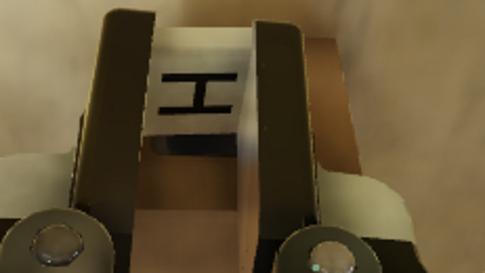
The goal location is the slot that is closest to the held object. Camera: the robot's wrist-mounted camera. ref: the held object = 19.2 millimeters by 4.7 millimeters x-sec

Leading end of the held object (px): [188, 125]
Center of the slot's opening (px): [231, 138]
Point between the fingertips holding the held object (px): [198, 60]
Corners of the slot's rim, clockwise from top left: [166, 122], [292, 126], [296, 155], [166, 151]
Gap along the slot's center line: 2.4 mm
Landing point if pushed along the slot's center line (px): [187, 136]
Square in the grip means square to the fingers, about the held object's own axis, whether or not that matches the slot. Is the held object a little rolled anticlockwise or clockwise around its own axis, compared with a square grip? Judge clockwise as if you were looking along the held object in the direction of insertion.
Anticlockwise
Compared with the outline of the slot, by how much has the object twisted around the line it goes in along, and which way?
Anticlockwise, 4.4°.
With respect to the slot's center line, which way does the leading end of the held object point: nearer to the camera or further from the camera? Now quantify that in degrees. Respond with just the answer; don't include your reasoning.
1.1 degrees further
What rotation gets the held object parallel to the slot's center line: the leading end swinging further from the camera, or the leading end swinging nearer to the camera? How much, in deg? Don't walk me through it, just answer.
1.1 degrees nearer
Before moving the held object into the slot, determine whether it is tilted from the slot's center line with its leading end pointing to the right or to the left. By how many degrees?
0.1 degrees left
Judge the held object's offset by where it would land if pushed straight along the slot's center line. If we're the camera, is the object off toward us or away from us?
toward us
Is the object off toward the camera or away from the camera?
toward the camera
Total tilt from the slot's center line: 1.1 degrees
